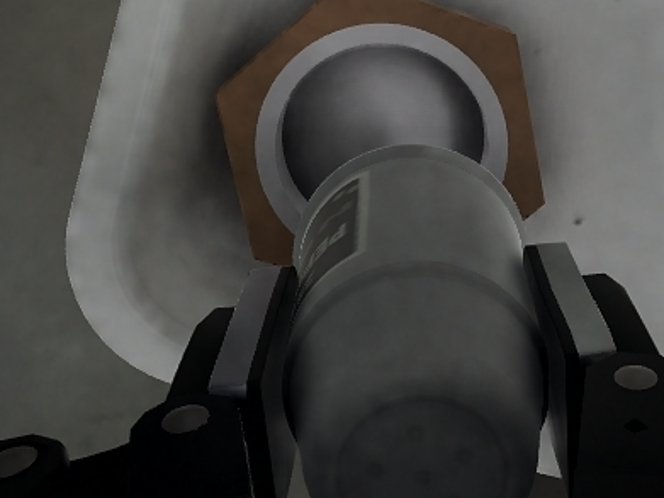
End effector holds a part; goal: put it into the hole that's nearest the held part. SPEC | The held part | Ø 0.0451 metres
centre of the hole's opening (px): (382, 149)
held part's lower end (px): (411, 255)
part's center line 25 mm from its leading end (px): (413, 308)
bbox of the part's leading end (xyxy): [295, 142, 526, 362]
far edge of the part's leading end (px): (406, 363)
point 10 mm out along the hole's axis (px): (380, 161)
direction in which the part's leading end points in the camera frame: [-0.03, -0.21, 0.98]
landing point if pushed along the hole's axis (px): (410, 218)
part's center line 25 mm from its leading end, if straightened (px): (412, 307)
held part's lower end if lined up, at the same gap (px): (378, 178)

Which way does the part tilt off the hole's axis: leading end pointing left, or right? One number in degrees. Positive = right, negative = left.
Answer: -1

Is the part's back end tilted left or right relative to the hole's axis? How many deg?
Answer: 1 degree right

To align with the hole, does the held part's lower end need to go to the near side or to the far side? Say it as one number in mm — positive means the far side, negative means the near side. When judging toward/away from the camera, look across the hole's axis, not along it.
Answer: -15

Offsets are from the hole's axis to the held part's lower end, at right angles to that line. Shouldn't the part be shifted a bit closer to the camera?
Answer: Yes

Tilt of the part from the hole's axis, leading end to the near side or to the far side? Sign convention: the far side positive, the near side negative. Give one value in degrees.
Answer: 0

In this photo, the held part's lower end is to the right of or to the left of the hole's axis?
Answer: right
